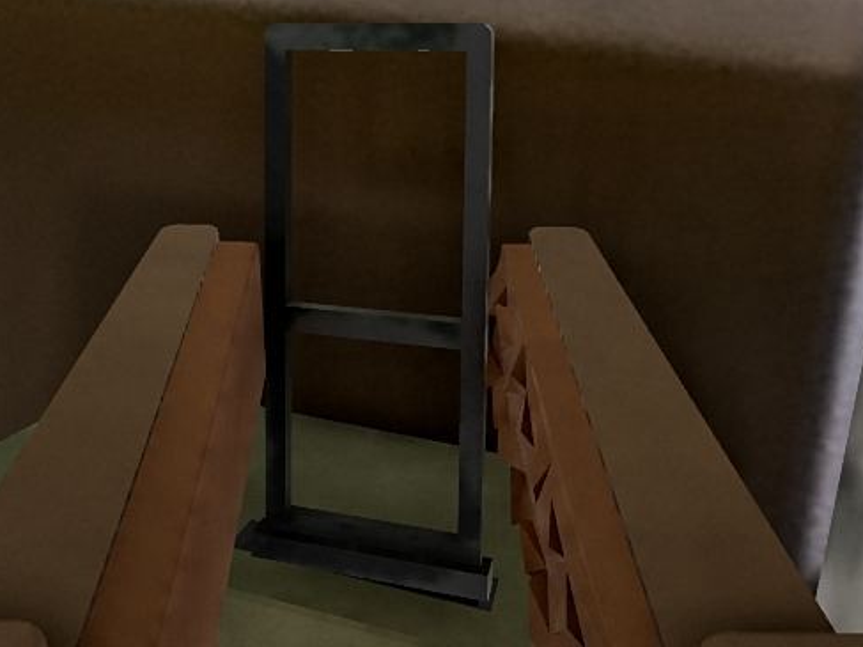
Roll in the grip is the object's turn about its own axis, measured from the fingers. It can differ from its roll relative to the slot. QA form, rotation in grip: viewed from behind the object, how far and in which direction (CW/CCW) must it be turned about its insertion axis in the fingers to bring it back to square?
16.3° CCW
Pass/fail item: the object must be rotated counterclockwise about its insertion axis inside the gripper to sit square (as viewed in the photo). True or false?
True
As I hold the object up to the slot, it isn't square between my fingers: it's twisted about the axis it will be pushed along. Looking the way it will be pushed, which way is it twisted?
Clockwise
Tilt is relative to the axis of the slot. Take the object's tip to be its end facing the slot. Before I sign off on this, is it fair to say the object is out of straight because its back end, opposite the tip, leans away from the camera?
No
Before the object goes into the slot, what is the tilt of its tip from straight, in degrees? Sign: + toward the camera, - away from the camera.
-3.1°
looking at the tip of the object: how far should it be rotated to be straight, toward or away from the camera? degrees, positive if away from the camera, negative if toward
-3.1°
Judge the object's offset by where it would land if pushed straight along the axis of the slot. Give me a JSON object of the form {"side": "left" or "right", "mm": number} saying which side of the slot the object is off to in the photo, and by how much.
{"side": "right", "mm": 0.6}
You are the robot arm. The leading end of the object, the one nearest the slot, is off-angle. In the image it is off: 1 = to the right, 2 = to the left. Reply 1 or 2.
1
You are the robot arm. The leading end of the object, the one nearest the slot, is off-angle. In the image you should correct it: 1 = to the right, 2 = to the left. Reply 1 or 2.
2
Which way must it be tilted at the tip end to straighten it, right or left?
left
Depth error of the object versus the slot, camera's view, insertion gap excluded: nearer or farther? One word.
nearer
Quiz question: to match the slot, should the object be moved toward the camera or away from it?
Away from it
